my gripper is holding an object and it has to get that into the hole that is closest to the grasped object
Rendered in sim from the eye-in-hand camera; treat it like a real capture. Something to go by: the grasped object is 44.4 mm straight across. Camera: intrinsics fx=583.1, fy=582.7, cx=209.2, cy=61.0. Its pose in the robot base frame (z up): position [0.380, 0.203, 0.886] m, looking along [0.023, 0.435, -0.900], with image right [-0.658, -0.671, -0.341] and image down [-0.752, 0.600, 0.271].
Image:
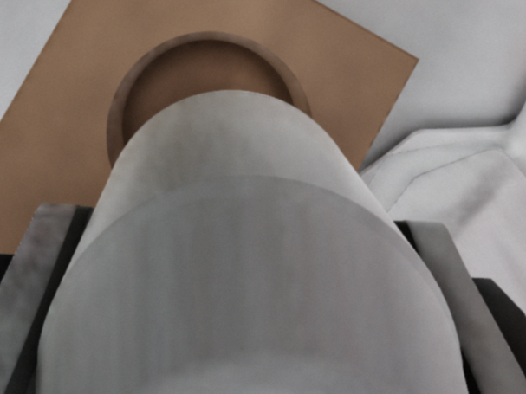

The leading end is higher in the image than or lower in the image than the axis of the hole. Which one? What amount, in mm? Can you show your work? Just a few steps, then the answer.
Leading end at (230,214), hole at (210,134)
Gap along the axis ≈ 27.5 mm
Pushed straight in, it lands at (225,187)
Its miss has a component of 52.4 px down in the image
Scale that way ≈ 4.48 px/mm
Offset = 52.4 / 4.48 = 11.7 mm
Final answer: Lower, 11.7 mm
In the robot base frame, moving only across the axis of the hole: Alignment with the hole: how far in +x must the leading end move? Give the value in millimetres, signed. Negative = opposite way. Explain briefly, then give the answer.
Move right ≈ -3.5 mm, along [-0.66, -0.67, -0.35]
Move down in the image ≈ -11.7 mm, along [-0.75, 0.58, 0.31]
x: -3.5 × -0.66 + -11.7 × -0.75 = 11.1 mm
Final answer: 11.1
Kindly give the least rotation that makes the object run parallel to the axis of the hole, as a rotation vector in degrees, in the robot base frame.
[4, 3, 2]
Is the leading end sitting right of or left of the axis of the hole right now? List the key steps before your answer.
Leading end at (230,214), hole at (210,134)
Gap along the axis ≈ 27.5 mm
Pushed straight in, it lands at (225,187)
Its miss has a component of 15.4 px right
Scale that way ≈ 4.45 px/mm
Offset = 15.4 / 4.45 = 3.5 mm
Final answer: Right
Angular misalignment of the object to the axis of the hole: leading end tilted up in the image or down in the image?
Up
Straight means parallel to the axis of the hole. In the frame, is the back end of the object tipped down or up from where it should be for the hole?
down
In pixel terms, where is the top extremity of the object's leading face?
(230,89)
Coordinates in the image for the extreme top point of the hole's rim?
(210,31)
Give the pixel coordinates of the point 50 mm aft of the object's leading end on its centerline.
(248,386)
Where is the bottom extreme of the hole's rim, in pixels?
(210,239)
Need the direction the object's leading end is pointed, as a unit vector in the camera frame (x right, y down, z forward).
[0.00, -0.05, 1.00]
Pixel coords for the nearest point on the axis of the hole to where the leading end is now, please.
(211,148)
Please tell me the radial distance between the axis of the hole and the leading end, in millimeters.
12.2 mm
